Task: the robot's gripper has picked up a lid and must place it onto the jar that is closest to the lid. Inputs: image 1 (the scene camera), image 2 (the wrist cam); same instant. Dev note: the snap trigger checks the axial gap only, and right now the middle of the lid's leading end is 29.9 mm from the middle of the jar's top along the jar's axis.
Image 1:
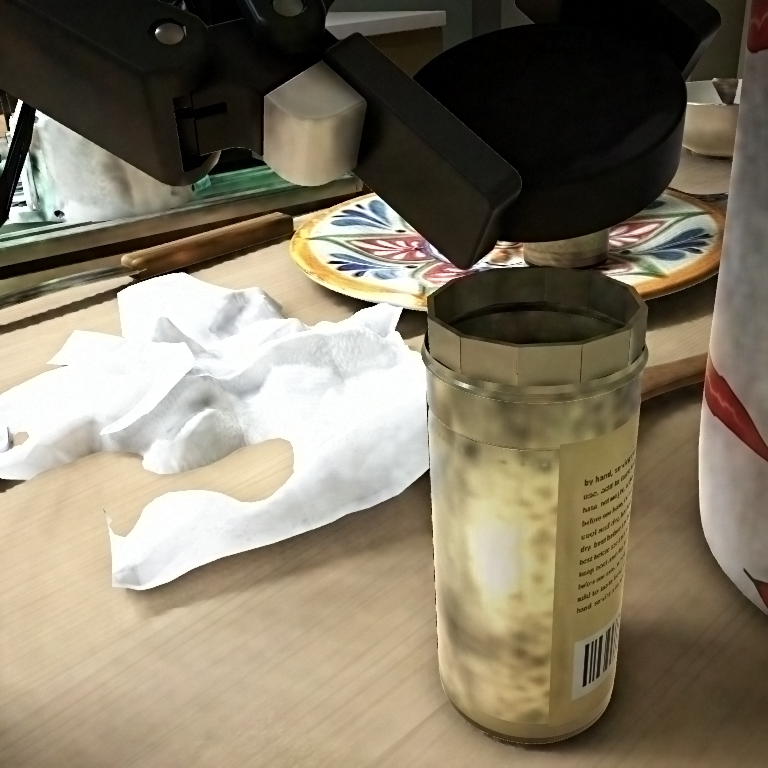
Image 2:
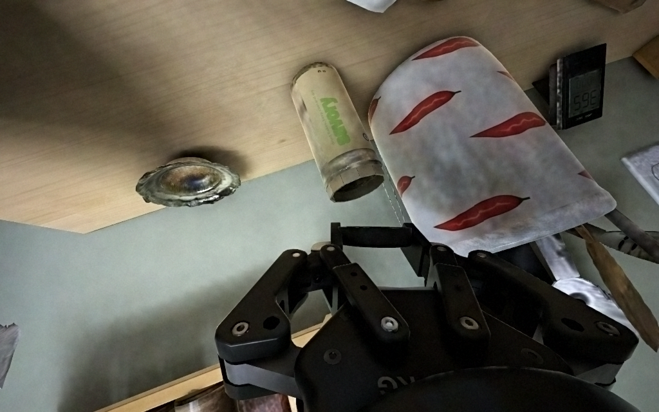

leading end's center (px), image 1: [537, 151]
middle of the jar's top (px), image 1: [533, 301]
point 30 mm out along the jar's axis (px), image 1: [536, 150]
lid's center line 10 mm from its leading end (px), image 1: [536, 103]
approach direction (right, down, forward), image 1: [0.06, 0.89, 0.46]
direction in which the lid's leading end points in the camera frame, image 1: [0.16, 0.62, 0.77]
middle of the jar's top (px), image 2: [358, 189]
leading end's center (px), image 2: [373, 227]
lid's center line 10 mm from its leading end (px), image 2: [373, 241]
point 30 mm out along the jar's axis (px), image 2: [373, 227]
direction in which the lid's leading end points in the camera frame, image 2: [0.01, -1.00, 0.07]
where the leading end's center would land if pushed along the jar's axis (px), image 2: [358, 189]
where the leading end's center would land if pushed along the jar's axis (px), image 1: [534, 302]

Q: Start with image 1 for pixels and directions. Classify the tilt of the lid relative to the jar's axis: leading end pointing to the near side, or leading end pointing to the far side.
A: far side

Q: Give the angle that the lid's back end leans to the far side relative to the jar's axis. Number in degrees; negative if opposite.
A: -24

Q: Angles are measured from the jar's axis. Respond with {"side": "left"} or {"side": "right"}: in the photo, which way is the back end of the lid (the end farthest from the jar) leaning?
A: {"side": "left"}

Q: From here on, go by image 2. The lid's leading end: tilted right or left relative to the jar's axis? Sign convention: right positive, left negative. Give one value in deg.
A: 23

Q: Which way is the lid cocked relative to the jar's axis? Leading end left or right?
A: right
